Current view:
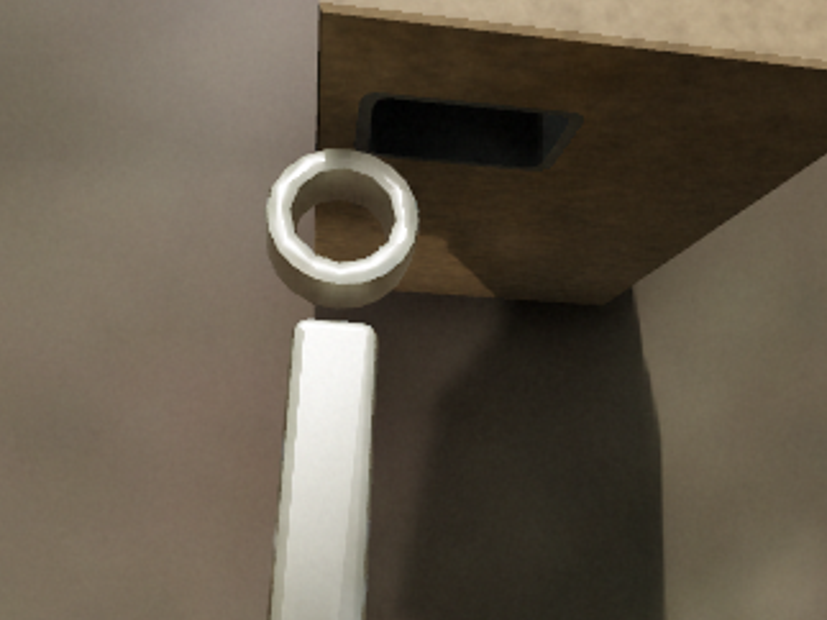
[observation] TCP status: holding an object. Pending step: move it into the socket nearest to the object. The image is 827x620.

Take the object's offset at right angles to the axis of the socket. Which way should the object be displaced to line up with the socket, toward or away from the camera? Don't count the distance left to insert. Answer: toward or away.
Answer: away
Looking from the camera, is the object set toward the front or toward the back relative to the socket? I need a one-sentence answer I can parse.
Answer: It is set toward the front.
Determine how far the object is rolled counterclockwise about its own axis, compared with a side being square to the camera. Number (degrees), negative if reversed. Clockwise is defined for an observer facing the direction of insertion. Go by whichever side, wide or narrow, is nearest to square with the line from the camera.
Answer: -1
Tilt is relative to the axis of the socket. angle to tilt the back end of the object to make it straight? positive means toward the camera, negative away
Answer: -6°
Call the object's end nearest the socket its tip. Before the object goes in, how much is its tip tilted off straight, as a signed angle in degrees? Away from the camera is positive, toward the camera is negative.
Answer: +6°
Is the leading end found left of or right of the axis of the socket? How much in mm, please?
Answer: Left, 12 mm
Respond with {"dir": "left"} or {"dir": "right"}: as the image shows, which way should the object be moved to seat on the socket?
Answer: {"dir": "right"}
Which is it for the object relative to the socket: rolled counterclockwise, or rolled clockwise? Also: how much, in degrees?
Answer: 0°
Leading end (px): [346, 163]
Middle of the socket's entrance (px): [463, 135]
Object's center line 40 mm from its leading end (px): [318, 571]
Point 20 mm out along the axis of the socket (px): [459, 314]
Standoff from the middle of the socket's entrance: 6 mm
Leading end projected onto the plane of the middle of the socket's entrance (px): [348, 113]
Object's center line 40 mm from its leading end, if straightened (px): [322, 570]
